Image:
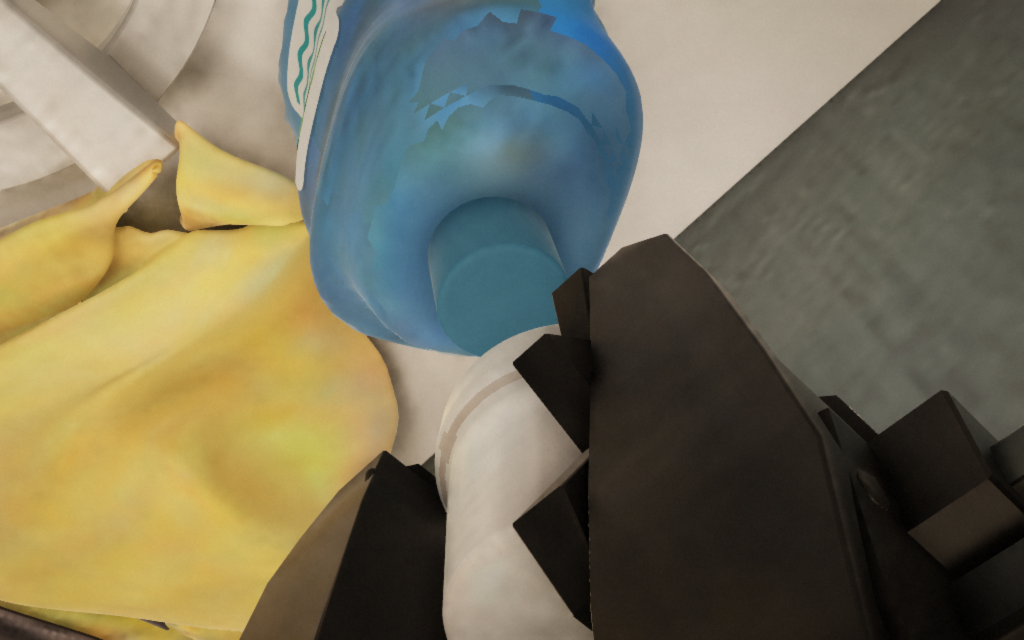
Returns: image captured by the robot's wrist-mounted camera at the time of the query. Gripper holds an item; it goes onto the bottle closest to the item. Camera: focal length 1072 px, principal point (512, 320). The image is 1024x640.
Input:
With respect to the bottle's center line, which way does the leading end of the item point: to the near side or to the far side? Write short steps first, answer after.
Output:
Leading end at (577, 442)
20 mm back along its center line: (574, 590)
If it were straight, that would be at (630, 608)
The difference has a component of 27.0 px to the near side
At about 9.25 px/mm, that's 27.0 / 9.25 = 2.9 mm
Its back end leans asin(2.9 / 20) = 8° that way, so its leading end points to the far side
Answer: far side
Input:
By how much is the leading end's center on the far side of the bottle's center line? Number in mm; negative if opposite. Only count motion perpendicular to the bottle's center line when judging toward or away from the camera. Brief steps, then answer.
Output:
Leading end at (577, 442), bottle at (505, 304)
Gap along the axis ≈ 28.0 mm
Pushed straight on, it lands at (528, 288)
Its miss has a component of 8.9 px to the near side
Scale that way ≈ 7.52 px/mm
Offset = 8.9 / 7.52 = 1.2 mm
Answer: -1.2
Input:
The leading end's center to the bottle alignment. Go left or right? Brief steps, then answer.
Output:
Leading end at (577, 442), bottle at (505, 304)
Gap along the axis ≈ 28.0 mm
Pushed straight on, it lands at (528, 288)
Its miss has a component of 27.2 px right
Scale that way ≈ 8.86 px/mm
Offset = 27.2 / 8.86 = 3.1 mm
Answer: left
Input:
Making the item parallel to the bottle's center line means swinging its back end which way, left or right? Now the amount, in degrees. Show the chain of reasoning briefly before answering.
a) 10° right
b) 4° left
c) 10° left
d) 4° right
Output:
Leading end at (577, 442)
20 mm back along its center line: (574, 590)
If it were straight, that would be at (630, 608)
The difference has a component of 48.6 px left
At about 13.42 px/mm, that's 48.6 / 13.42 = 3.6 mm
Its back end leans asin(3.6 / 20) = 10° that way, so its leading end points right
Answer: a
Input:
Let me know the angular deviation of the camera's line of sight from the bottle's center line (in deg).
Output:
32°
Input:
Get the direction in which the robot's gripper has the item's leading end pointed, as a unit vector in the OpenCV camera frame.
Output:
[0.07, -0.44, 0.89]
